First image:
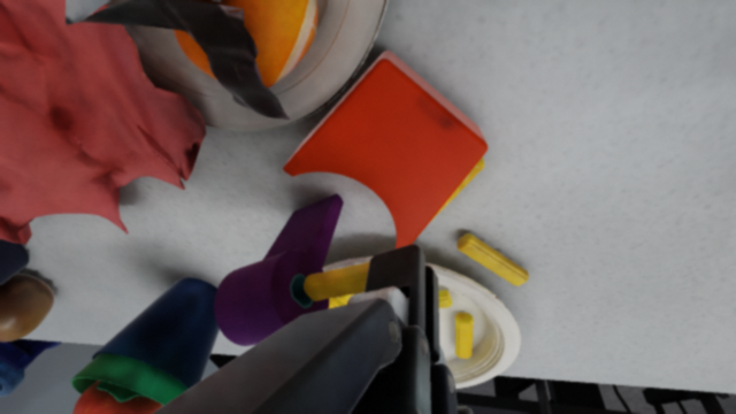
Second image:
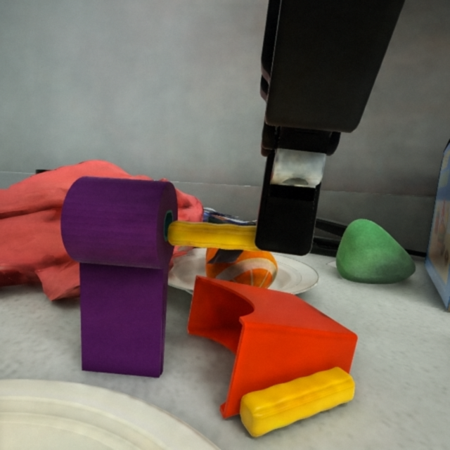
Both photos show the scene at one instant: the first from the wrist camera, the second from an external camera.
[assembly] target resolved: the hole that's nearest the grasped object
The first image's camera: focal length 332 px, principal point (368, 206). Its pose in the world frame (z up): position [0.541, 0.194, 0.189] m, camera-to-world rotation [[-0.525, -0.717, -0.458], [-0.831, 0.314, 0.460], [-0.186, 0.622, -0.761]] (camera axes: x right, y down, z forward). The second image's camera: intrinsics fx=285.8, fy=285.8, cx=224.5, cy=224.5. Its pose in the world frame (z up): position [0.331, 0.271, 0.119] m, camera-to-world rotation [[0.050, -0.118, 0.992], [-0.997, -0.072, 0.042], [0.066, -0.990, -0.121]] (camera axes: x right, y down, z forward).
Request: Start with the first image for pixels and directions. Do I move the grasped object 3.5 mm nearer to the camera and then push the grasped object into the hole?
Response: Not yet. Tilt the grasped object's tail end 3 degrees toward the top of the picture, pivoting on its leading end. Then make that move, and push it straight in.
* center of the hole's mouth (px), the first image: (302, 290)
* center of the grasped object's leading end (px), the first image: (310, 288)
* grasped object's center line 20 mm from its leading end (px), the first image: (345, 281)
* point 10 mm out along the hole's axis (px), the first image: (319, 286)
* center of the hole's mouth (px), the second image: (168, 225)
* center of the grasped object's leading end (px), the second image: (170, 232)
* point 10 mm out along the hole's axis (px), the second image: (190, 226)
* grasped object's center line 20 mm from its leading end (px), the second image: (214, 235)
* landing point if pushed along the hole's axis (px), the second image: (167, 231)
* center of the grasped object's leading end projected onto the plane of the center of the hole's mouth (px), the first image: (307, 289)
